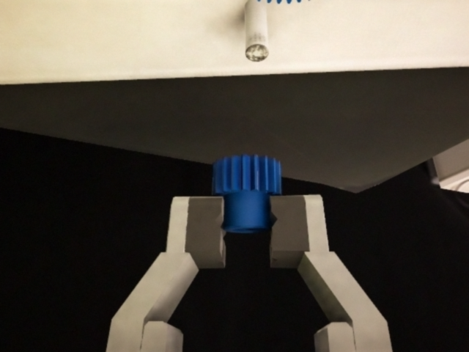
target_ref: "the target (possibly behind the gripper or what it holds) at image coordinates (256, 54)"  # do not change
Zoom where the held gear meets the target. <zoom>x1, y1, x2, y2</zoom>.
<zoom>160, 0, 420, 260</zoom>
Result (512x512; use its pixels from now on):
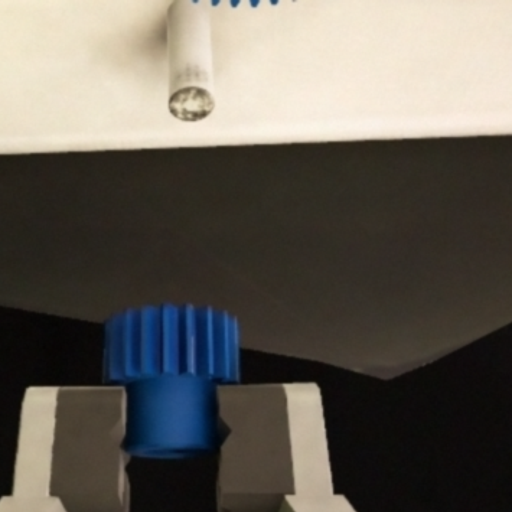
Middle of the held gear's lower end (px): x=171, y=324
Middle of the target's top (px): x=191, y=106
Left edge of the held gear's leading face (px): x=104, y=325
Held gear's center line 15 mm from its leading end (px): x=171, y=415
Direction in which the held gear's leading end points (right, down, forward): [0.00, -0.96, 0.27]
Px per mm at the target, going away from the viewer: 4.4
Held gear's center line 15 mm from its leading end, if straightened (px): x=172, y=412
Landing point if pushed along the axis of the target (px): x=167, y=154

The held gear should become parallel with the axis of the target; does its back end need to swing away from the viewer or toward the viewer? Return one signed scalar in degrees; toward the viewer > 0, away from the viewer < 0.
+9.0

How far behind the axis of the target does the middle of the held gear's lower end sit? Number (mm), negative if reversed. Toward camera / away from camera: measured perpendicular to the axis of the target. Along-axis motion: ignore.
+12

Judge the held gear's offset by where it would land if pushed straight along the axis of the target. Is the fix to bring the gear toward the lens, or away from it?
Toward the lens, 12 mm.
